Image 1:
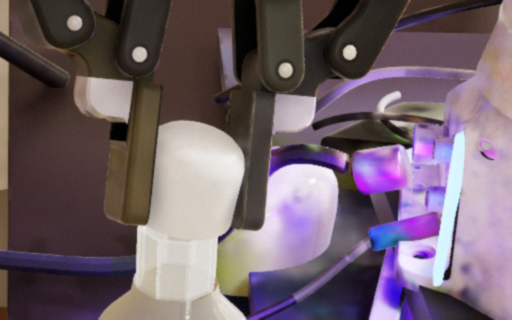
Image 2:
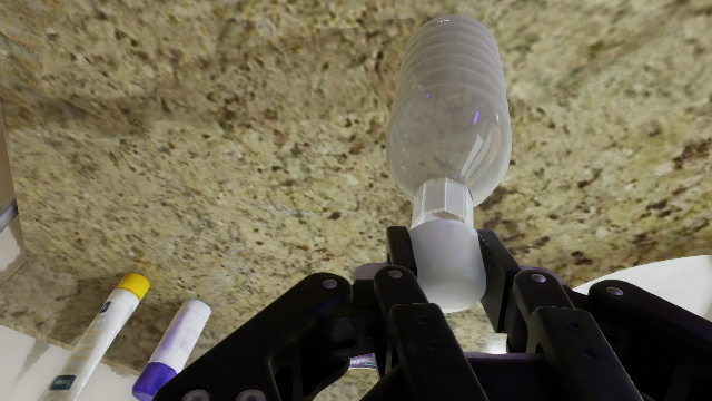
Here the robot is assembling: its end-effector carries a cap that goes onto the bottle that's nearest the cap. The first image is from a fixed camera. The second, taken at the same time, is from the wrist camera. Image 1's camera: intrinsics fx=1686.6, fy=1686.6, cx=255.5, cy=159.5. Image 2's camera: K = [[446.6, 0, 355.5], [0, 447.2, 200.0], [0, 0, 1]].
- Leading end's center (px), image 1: [179, 212]
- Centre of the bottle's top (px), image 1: [178, 224]
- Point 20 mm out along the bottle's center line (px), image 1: [180, 159]
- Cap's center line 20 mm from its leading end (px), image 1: [196, 149]
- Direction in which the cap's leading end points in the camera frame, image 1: [-0.24, 0.85, 0.47]
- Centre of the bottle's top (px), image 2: [441, 230]
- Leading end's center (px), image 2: [440, 243]
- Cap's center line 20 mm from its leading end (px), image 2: [446, 289]
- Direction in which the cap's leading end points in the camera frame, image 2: [0.01, -0.73, 0.69]
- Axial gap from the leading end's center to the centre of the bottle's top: 4.8 mm
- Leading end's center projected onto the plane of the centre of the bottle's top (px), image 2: [440, 234]
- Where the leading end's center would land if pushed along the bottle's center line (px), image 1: [179, 227]
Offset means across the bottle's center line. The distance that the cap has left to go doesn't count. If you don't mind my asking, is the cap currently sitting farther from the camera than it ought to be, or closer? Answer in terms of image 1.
closer
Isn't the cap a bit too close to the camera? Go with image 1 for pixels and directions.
Yes
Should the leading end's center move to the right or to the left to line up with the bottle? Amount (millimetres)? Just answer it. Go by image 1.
Left, 0.4 mm
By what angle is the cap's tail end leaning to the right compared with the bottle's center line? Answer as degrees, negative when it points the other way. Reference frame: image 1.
11
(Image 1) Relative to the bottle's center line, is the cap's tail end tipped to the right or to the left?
Right
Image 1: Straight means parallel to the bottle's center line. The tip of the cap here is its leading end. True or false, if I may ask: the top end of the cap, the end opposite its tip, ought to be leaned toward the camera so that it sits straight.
False
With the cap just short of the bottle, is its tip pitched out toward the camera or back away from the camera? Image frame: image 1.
Back away from the camera
